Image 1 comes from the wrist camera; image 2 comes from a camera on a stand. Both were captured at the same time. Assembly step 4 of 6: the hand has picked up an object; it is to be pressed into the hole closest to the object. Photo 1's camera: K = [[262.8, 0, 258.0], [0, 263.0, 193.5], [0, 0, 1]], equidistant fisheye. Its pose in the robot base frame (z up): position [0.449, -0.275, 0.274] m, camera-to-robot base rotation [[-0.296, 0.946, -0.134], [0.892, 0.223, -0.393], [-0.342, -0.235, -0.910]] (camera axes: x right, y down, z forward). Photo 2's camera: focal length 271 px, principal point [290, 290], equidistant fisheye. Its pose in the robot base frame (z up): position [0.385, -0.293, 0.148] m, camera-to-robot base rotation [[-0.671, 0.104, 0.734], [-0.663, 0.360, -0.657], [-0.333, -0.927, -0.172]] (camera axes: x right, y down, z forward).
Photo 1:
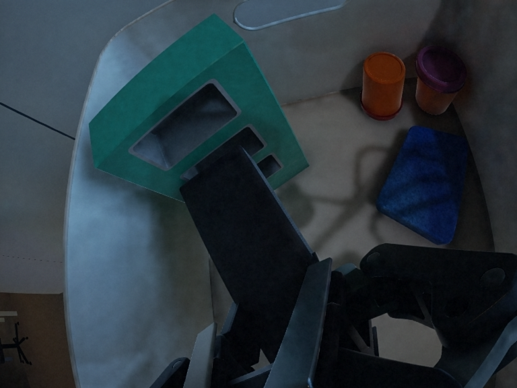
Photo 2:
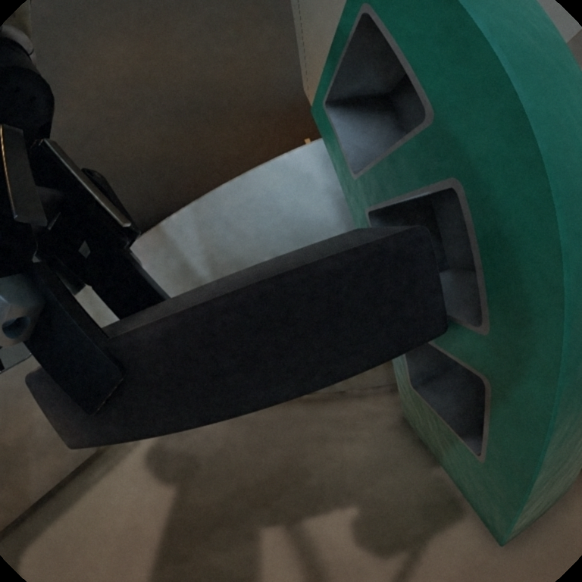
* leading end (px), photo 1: [216, 172]
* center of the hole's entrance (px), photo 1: [225, 160]
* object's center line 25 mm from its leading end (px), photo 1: [233, 202]
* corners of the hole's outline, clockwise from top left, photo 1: [181, 175], [248, 125], [264, 146], [206, 188]
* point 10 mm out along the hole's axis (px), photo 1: [231, 171]
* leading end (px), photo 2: [399, 268]
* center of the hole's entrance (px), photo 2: [413, 254]
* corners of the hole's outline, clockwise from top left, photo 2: [366, 211], [454, 184], [483, 330], [390, 291]
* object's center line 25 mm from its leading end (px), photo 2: [328, 296]
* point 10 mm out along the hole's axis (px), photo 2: [383, 266]
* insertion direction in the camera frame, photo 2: [0.94, -0.34, 0.01]
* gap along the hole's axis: 0.0006 m
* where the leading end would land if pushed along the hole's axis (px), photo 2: [401, 268]
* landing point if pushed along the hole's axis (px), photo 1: [216, 171]

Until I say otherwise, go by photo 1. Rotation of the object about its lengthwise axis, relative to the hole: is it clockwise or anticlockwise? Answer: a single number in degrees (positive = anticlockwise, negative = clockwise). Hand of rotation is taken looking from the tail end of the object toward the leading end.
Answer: -2

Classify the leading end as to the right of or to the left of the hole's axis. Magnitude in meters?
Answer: 0.0089 m left

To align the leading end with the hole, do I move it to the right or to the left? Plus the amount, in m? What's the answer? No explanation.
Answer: 0.0089 m right

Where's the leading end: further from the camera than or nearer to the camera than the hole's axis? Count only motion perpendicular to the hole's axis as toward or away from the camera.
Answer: further

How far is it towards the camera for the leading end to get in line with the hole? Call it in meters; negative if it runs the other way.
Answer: 0.0073
